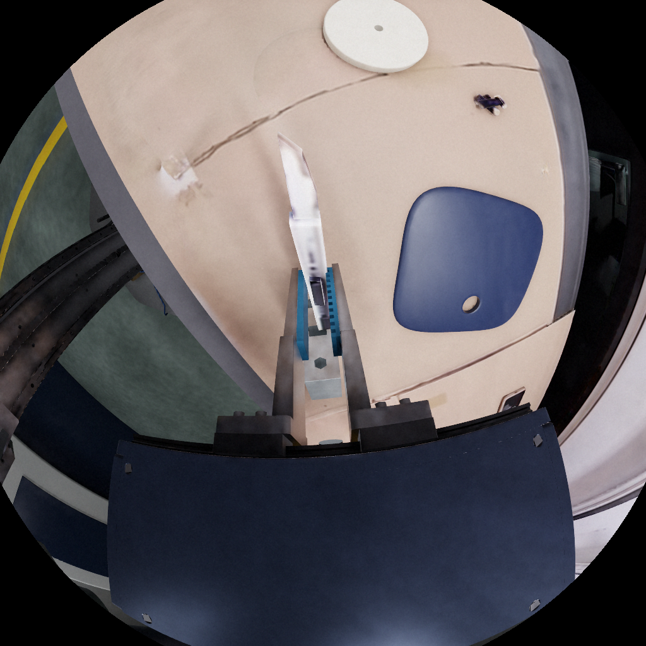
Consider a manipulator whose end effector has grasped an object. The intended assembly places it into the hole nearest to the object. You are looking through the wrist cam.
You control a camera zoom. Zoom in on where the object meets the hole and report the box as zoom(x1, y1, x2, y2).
zoom(280, 250, 380, 350)
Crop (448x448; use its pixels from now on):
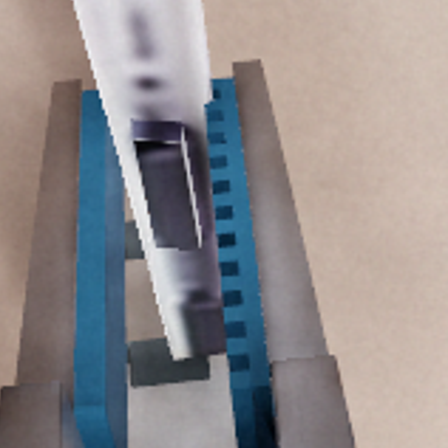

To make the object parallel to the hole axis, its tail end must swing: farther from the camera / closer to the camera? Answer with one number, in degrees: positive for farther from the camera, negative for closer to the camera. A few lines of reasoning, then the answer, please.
Leading end at (206, 336)
50 mm back along its center line: (185, 215)
If it were straight, that would be at (181, 150)
The difference has a component of 57.7 px closer to the camera
At about 4.75 px/mm, that's 57.7 / 4.75 = 12.1 mm
Its tail end leans asin(12.1 / 50) = 14° that way, so its leading end points farther from the camera
=> 14

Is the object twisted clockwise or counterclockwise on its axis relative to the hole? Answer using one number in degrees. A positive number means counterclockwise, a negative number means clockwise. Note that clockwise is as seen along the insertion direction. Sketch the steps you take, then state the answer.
Across its leading end, its midline runs from (171, 340) to (241, 333)
Matched to the hole, that would run from (171, 341) to (241, 332)
So it's rolled about 1° clockwise
=> -1

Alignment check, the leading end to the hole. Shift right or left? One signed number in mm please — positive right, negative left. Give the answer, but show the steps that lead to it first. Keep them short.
Leading end at (206, 336), hole at (168, 360)
Gap along the axis ≈ 5.7 mm
Pushed straight in, it lands at (209, 353)
Its miss has a component of 41.0 px right
Scale that way ≈ 5.18 px/mm
Offset = 41.0 / 5.18 = 7.9 mm
=> -7.9

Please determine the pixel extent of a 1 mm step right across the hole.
5.2

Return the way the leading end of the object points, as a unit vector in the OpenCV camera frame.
[0.07, 0.37, 0.93]

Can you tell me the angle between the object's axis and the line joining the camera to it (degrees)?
21
